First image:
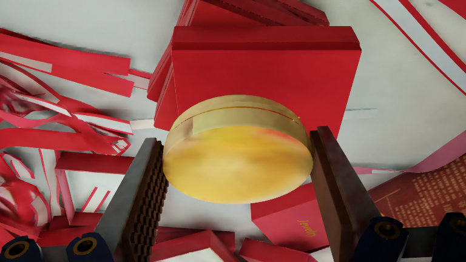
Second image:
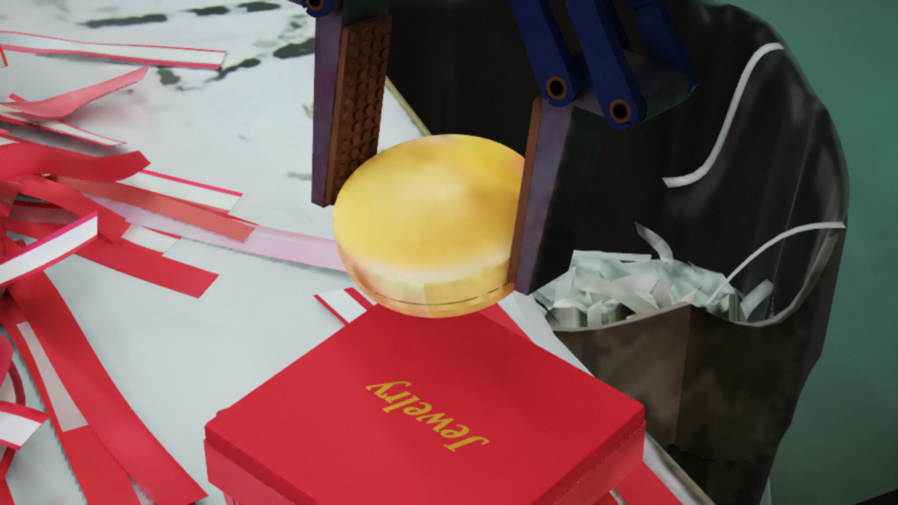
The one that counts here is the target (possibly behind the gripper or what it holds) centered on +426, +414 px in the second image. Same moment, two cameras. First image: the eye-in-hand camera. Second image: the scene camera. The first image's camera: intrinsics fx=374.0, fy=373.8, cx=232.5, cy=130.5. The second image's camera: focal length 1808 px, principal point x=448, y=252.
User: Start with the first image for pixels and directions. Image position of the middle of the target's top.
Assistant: x=261, y=122

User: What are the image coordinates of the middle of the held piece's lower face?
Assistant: x=236, y=137

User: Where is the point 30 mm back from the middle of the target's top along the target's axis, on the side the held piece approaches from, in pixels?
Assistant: x=266, y=163

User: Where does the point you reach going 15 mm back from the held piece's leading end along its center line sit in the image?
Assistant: x=237, y=168

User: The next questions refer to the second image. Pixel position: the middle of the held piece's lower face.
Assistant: x=445, y=247

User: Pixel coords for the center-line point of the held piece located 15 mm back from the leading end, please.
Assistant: x=439, y=209

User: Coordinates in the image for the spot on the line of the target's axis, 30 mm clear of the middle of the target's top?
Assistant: x=425, y=334

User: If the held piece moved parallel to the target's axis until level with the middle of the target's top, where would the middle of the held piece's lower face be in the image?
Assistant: x=445, y=347

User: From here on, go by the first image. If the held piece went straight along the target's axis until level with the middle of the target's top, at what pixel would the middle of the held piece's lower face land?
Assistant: x=234, y=84

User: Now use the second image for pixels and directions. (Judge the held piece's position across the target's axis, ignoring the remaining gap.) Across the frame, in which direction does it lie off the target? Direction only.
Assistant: right

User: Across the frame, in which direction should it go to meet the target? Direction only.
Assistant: left

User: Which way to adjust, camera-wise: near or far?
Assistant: Near.

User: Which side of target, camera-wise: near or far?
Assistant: Far.

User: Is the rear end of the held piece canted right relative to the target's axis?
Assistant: No

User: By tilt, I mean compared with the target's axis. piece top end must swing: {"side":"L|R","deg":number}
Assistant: {"side":"R","deg":6.4}

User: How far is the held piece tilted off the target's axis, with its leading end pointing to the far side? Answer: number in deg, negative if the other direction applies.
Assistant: 7.3

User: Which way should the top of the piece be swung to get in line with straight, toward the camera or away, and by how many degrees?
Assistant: Away from the camera, 7.3°

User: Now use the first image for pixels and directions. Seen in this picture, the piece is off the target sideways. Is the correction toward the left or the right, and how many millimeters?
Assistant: Toward the right, 12.1 mm

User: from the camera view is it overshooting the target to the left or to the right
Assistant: to the left
